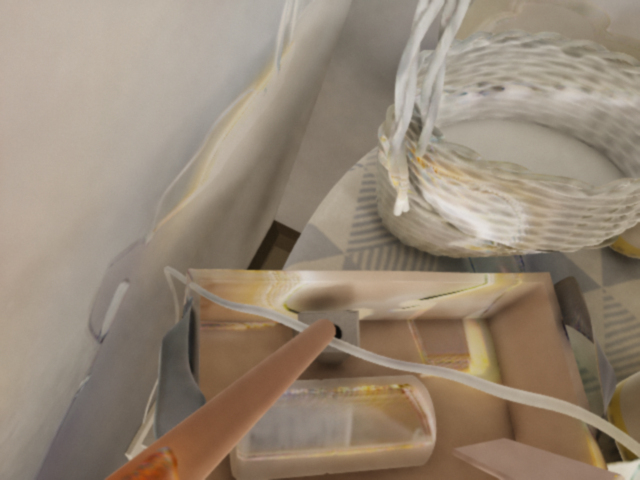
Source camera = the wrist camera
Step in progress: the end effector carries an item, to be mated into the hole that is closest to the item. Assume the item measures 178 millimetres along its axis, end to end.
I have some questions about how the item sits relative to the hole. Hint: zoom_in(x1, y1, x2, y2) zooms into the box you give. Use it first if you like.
zoom_in(310, 260, 410, 360)
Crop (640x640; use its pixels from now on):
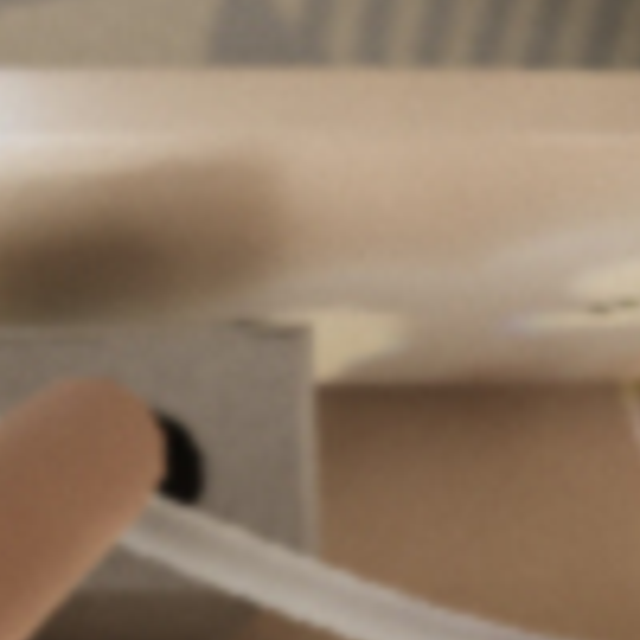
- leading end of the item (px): (87, 453)
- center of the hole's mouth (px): (140, 472)
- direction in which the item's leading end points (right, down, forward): [0.18, 0.00, 0.98]
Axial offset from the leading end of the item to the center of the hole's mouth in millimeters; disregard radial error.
Hard to tell from nearly end-on: about 58 to 89 mm. A side view would settle it.
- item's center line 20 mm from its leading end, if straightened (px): (43, 485)
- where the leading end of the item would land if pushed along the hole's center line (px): (207, 367)
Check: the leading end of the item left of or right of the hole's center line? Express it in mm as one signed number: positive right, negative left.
5.7
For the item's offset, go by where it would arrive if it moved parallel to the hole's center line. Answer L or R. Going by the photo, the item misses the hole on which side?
R
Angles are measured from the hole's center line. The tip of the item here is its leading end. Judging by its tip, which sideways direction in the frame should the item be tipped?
Left
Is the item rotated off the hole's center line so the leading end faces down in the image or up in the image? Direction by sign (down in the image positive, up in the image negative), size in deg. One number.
-4
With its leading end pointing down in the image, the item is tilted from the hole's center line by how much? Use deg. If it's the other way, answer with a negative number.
-4
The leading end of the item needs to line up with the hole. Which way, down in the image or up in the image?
down
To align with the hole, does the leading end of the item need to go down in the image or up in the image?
down
